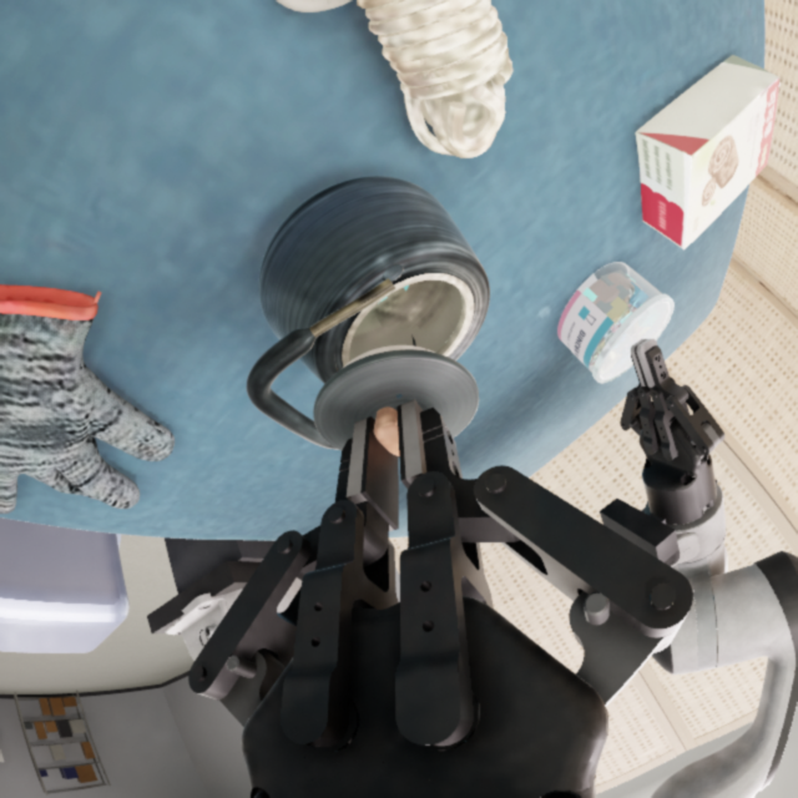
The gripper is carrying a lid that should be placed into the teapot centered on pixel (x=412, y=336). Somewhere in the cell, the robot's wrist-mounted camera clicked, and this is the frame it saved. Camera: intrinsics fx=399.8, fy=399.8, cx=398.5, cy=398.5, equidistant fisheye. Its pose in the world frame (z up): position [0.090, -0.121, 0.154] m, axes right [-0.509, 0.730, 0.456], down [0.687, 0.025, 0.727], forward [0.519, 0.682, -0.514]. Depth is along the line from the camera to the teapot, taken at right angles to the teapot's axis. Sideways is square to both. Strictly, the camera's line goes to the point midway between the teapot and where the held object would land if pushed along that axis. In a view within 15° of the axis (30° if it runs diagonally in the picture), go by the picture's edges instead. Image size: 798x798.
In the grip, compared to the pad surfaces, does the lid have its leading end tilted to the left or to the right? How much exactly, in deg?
0°

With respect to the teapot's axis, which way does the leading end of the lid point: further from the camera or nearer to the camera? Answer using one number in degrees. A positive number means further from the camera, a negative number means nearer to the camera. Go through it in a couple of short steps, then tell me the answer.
Leading end at (393, 390)
10 mm back along its center line: (397, 410)
If it were straight, that would be at (405, 409)
The difference has a component of 2.4 px nearer to the camera
At about 1.34 px/mm, that's 2.4 / 1.34 = 1.8 mm
Its back end leans asin(1.8 / 10) = 10° that way, so its leading end points further from the camera
Answer: 10

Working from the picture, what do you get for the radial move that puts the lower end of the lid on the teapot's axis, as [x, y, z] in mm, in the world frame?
[-16.7, 7.0, 0.0]

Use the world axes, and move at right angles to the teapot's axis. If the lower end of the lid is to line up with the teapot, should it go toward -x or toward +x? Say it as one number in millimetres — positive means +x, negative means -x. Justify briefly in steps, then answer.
Move to the right ≈ 17.8 mm, along [-0.84, 0.55, 0.00]
Move further from the camera ≈ -3.4 mm, along [0.55, 0.84, 0.00]
x: 17.8 × -0.84 + -3.4 × 0.55 = -16.8 mm
Answer: -16.8

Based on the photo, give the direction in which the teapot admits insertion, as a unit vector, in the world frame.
[0.00, 0.00, -1.00]

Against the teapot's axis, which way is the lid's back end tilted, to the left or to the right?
left

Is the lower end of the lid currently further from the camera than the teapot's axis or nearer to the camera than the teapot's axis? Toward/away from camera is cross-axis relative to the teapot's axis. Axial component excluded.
further

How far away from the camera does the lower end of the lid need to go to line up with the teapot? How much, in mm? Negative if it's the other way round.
-3.4
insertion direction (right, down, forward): [-0.46, -0.73, 0.51]
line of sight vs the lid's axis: 50°
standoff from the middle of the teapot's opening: 13.8 mm
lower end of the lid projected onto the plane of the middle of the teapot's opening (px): (378, 365)
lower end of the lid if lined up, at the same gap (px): (429, 360)
